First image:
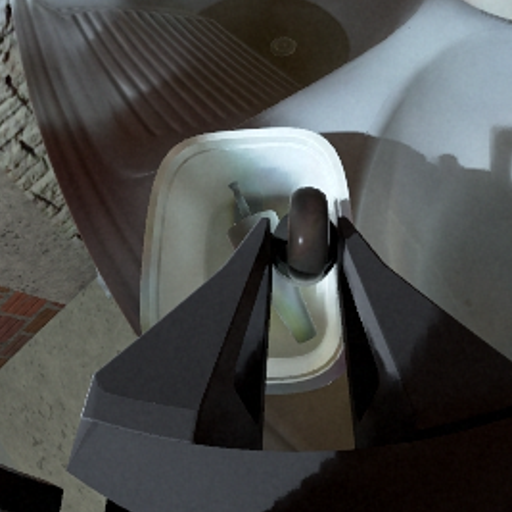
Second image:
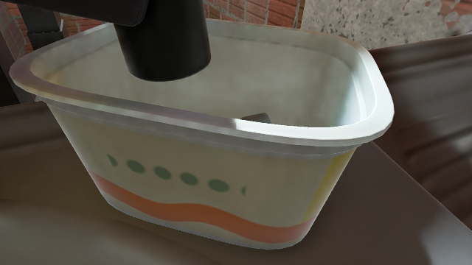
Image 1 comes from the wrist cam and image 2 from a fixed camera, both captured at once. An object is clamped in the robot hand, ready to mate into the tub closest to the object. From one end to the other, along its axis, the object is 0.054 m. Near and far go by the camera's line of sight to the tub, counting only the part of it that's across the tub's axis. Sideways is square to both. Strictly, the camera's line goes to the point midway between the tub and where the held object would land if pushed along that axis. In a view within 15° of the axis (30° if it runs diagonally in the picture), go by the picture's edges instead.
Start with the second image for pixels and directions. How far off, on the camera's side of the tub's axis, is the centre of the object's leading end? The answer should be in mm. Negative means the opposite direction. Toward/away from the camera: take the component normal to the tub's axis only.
20

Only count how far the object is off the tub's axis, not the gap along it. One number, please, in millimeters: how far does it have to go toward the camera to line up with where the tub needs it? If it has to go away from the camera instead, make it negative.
-20 mm

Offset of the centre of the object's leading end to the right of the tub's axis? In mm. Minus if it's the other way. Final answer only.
-14

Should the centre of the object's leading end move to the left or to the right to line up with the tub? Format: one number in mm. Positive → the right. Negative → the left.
14

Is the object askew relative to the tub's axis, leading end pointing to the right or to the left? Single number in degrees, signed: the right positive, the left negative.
5

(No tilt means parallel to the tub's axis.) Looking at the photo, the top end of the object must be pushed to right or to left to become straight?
right

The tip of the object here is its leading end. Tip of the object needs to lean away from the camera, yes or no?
No

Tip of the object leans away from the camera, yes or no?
Yes
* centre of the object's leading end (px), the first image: x=302, y=256
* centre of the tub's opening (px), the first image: x=242, y=249
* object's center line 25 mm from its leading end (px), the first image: x=305, y=244
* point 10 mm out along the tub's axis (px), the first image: x=237, y=243
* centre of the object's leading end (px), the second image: x=170, y=63
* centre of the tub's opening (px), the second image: x=213, y=51
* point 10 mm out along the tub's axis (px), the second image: x=213, y=22
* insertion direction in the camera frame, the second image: [-0.04, 0.80, 0.60]
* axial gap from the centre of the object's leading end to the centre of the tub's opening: 4 mm
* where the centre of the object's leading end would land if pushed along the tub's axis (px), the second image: x=172, y=75
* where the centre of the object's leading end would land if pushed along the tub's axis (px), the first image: x=303, y=258

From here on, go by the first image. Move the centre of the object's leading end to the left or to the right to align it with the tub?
left

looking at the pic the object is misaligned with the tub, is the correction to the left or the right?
to the left
